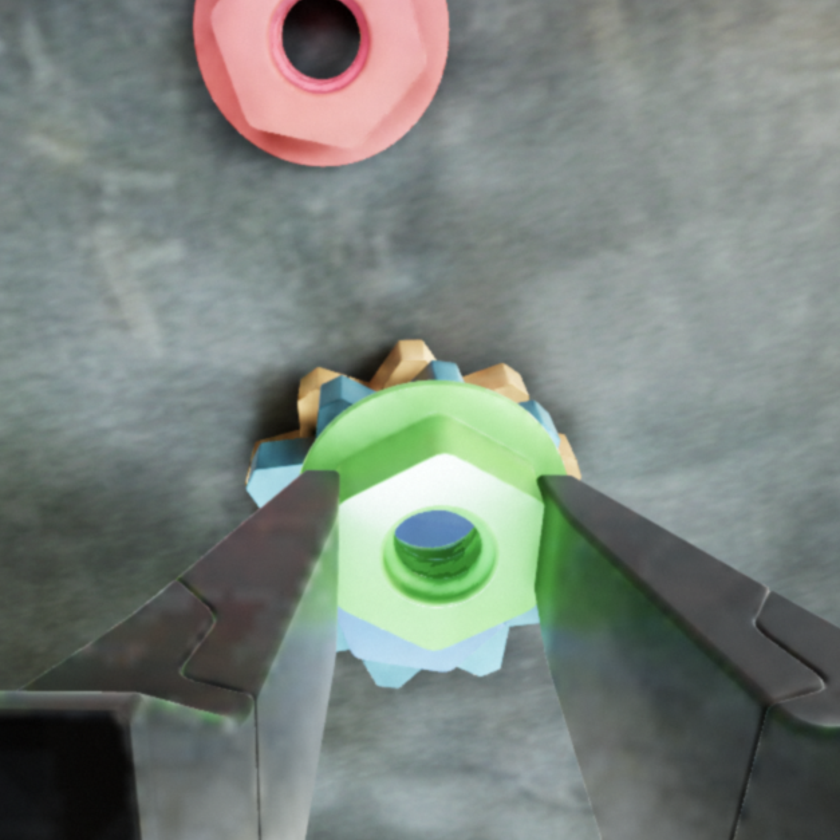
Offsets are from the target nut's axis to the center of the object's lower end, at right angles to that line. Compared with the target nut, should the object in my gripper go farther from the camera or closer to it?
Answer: It should go farther from the camera.
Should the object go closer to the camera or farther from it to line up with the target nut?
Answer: Farther
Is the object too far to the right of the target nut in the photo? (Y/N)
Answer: Y
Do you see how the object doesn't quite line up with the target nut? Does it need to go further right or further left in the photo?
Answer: It needs to go further left.
